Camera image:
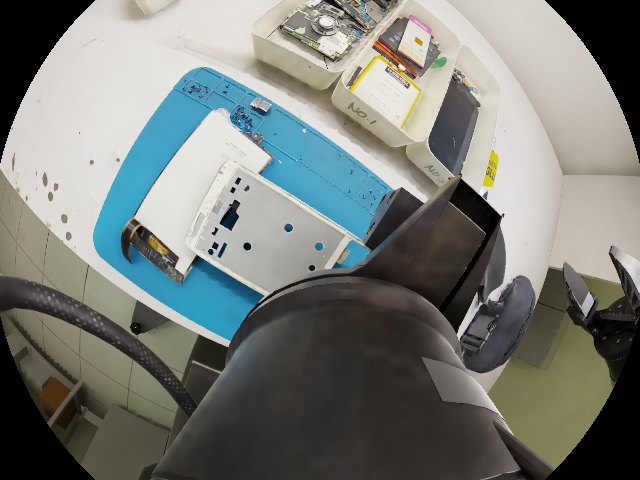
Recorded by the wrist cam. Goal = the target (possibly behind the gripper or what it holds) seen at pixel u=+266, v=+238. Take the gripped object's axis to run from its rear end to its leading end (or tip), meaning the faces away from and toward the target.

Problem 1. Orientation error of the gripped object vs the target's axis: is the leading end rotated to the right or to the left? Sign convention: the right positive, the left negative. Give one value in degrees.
+9

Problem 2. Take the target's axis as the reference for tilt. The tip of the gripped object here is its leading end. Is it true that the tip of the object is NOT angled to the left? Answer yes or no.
yes

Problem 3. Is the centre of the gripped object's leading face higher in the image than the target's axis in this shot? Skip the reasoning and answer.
no

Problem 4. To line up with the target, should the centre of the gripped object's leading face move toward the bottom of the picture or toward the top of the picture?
up

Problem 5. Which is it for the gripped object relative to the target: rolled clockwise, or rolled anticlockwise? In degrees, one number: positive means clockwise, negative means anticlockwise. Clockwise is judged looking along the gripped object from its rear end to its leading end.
-1

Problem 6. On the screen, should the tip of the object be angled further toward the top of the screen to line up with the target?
No

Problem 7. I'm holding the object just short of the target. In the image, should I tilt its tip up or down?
Down
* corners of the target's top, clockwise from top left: [196, 60], [439, 231], [343, 382], [88, 247]
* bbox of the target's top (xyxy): [88, 60, 439, 382]
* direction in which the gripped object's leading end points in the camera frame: [-0.10, -0.22, 0.97]
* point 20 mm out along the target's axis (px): [267, 241]

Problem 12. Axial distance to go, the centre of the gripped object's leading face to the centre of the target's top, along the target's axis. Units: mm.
Unclear from nearly end-on: about 10 to 29 mm. A side view would settle it.
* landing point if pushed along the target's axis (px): [284, 248]
